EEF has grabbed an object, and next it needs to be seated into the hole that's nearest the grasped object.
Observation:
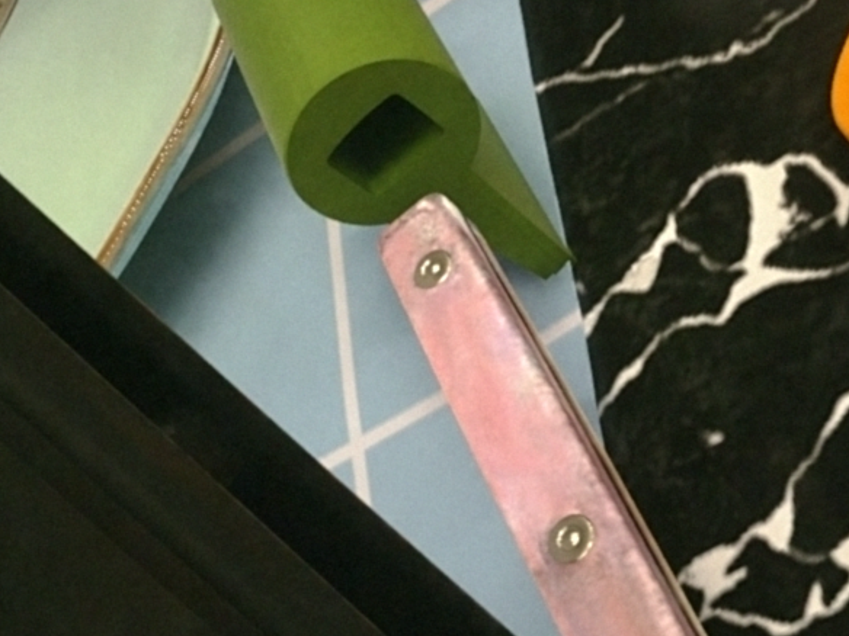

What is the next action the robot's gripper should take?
Roll the object 6° counterclockwise, as seen from its tail end. Then slide it straight in.

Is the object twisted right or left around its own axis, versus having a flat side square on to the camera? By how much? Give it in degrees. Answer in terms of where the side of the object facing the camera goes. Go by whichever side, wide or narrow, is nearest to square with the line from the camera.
Left, 16°

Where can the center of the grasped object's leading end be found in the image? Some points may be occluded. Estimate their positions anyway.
(421, 227)

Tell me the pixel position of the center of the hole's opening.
(385, 146)

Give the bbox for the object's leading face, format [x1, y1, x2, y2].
[370, 183, 472, 269]

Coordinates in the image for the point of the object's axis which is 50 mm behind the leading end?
(564, 500)

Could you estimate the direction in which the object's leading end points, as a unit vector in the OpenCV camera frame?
[-0.40, -0.68, 0.61]

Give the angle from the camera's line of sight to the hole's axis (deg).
39°

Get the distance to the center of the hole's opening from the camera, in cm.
21.5 cm

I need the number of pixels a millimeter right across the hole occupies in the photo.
7.3

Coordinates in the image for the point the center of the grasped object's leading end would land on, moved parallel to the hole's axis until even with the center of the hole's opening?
(380, 146)
